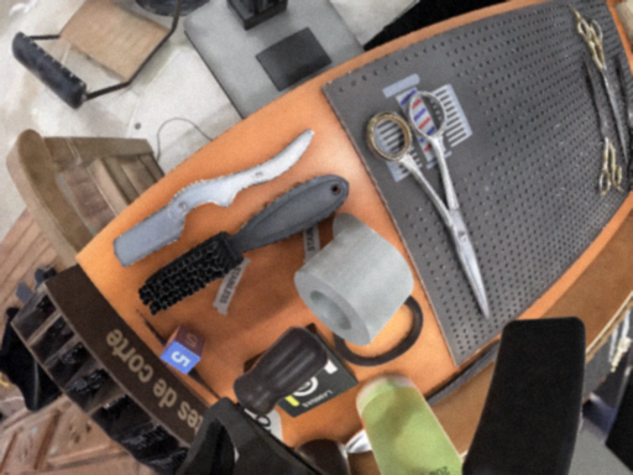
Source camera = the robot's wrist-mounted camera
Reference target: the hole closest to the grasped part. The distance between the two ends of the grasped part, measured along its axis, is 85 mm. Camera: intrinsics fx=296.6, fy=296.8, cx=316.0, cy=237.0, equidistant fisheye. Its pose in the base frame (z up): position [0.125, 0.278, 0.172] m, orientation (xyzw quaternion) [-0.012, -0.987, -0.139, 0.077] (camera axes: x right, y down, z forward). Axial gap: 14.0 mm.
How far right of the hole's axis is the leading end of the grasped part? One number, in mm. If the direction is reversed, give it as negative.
4.6
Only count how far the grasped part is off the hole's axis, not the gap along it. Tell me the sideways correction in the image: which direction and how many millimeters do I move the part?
Left, 4.6 mm
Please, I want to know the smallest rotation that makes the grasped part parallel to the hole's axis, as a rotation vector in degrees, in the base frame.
[7, -7, -4]
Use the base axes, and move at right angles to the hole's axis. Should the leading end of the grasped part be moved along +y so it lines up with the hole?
No
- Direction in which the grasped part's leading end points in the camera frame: [0.72, -0.64, 0.27]
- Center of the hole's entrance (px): [330, 311]
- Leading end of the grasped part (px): [316, 338]
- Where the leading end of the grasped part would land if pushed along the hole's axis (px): [335, 318]
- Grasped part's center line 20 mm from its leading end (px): [285, 366]
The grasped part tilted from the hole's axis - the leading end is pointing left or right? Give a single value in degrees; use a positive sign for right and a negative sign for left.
1
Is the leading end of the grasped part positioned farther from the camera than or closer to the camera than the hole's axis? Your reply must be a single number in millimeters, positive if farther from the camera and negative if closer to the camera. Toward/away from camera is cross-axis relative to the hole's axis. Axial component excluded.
2.6
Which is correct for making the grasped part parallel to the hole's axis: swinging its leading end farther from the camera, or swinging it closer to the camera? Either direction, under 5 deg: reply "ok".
Farther
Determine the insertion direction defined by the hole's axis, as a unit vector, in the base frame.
[-0.76, -0.44, -0.48]
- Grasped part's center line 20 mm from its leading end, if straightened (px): [286, 367]
